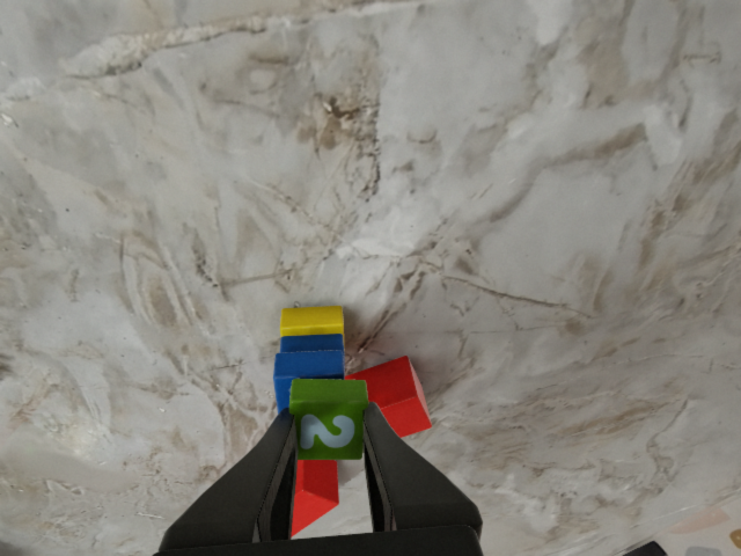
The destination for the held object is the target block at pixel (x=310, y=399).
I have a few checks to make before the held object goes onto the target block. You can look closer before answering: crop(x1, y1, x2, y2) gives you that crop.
crop(270, 320, 440, 490)
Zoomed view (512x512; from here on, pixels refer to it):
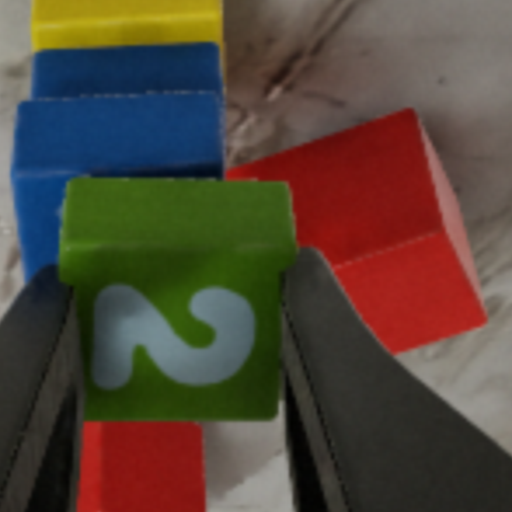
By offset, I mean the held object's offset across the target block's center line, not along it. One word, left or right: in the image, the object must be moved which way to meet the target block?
left
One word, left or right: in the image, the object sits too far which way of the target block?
right
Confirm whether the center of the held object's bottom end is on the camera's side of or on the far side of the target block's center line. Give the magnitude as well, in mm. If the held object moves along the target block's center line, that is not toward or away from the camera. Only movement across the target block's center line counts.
camera's side, 1 mm
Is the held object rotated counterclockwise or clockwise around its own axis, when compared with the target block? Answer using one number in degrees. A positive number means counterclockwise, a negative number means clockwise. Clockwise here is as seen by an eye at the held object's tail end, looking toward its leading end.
-5.4
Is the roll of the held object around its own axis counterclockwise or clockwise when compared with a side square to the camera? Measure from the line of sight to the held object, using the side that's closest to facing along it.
clockwise
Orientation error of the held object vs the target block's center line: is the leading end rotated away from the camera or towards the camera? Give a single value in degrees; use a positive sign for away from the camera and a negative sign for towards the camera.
10.9
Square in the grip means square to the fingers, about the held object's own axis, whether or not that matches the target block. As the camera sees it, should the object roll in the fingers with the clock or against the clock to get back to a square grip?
against the clock
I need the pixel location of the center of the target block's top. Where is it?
(121, 240)
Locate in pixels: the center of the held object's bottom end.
(173, 263)
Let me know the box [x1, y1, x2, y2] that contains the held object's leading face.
[62, 172, 290, 347]
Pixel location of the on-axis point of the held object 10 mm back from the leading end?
(173, 316)
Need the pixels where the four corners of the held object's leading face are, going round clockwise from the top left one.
(66, 172), (290, 176), (272, 347), (62, 346)
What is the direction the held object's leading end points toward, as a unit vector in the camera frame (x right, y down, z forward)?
[-0.09, -0.40, 0.91]
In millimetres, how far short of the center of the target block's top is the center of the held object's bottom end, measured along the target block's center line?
5 mm
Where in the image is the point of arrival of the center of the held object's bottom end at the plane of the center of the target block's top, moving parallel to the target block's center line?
(172, 235)
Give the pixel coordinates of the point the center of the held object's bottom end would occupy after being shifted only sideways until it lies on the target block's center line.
(121, 269)
